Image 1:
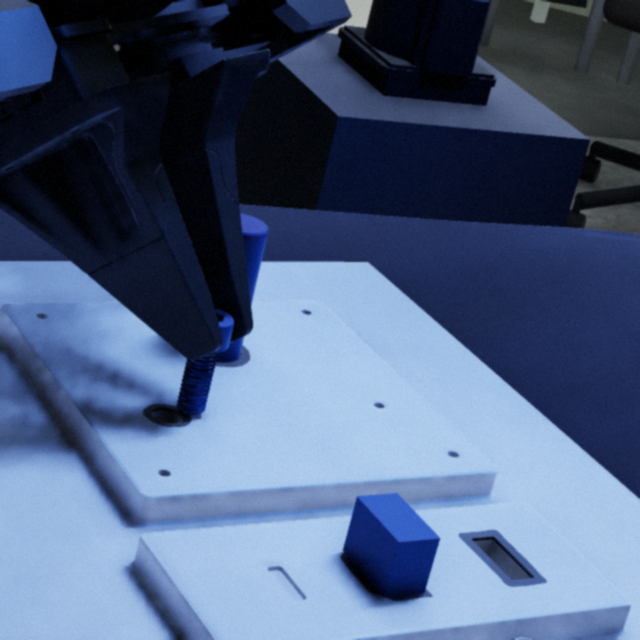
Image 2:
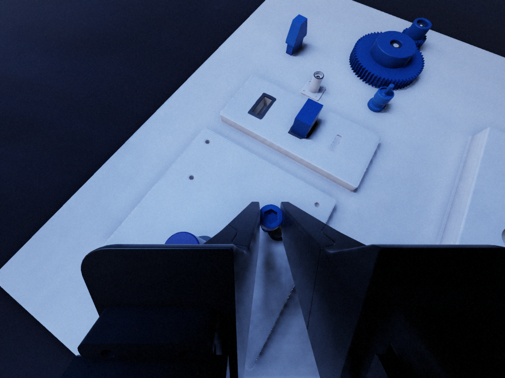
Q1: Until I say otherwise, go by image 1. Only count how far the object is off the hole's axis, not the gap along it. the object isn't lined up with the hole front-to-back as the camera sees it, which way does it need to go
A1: forward, toward the camera
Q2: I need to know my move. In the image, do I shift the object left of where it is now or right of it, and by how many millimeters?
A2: Left of it, 5.8 mm
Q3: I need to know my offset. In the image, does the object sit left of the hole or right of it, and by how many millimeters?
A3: Right of it, 5.8 mm
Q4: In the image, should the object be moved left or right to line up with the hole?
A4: Left
